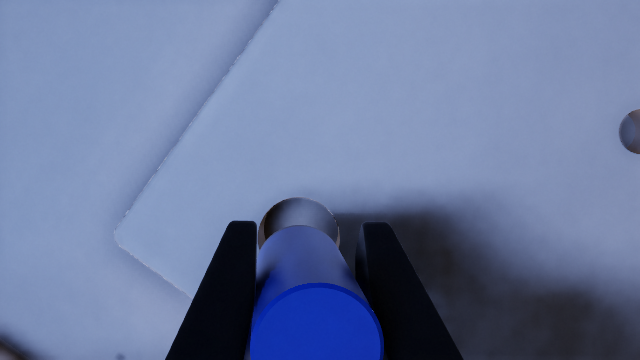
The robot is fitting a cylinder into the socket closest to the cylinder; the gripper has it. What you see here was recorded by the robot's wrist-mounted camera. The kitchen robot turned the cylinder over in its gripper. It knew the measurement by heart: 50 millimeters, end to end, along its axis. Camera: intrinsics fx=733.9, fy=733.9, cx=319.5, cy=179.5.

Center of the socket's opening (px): [298, 238]
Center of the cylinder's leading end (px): [299, 267]
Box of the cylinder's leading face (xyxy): [255, 224, 342, 309]
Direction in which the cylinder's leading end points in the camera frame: [-0.07, -0.08, 0.99]
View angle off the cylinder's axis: 11.4 degrees
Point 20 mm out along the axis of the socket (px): [294, 254]

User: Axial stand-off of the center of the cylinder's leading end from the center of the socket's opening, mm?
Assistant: Can't tell exactly when looking along the axis: about 10 to 26 mm. A side view would settle it.

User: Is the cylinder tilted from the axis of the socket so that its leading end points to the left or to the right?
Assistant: Left

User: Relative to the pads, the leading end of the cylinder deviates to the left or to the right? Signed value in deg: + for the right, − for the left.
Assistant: +0.3

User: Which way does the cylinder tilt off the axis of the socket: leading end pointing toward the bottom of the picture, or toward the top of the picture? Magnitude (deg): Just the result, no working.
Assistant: Up, 0.4 degrees

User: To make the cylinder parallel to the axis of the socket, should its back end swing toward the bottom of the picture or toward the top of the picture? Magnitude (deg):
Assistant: Up, 0.4 degrees

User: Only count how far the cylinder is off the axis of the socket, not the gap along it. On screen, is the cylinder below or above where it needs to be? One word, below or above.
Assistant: below

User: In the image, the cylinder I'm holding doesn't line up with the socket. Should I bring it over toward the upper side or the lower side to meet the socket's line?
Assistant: upper

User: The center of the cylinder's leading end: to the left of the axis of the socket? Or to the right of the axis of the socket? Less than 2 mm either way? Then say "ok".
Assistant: ok
